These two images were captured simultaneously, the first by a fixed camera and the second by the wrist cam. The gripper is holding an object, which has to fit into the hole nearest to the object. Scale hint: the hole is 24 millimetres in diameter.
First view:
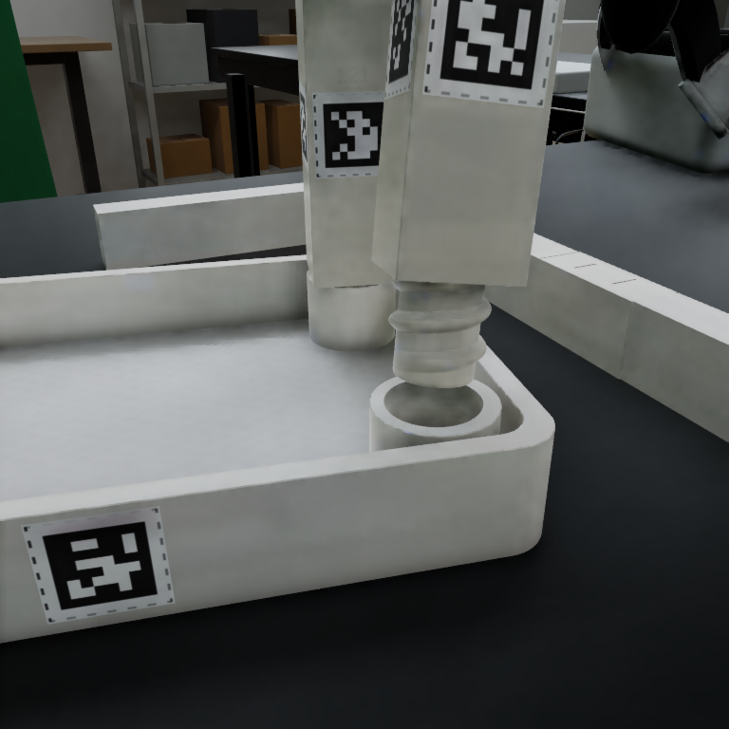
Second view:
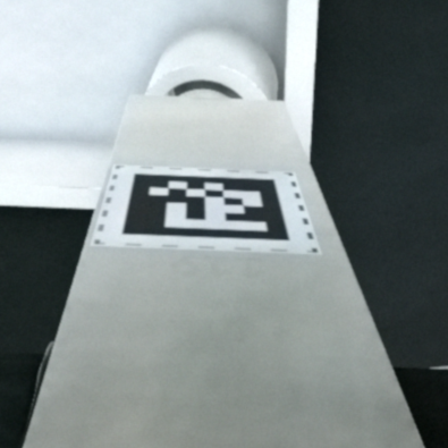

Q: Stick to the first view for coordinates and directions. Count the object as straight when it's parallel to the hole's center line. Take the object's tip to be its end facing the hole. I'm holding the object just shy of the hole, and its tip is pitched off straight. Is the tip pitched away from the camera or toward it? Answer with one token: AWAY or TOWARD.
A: TOWARD
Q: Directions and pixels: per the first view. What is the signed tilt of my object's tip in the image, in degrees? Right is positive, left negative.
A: -4°
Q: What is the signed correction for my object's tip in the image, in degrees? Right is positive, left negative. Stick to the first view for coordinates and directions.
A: 4°
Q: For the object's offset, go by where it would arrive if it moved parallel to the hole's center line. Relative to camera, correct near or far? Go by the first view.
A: Near
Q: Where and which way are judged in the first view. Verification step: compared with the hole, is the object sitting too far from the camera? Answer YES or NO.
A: YES
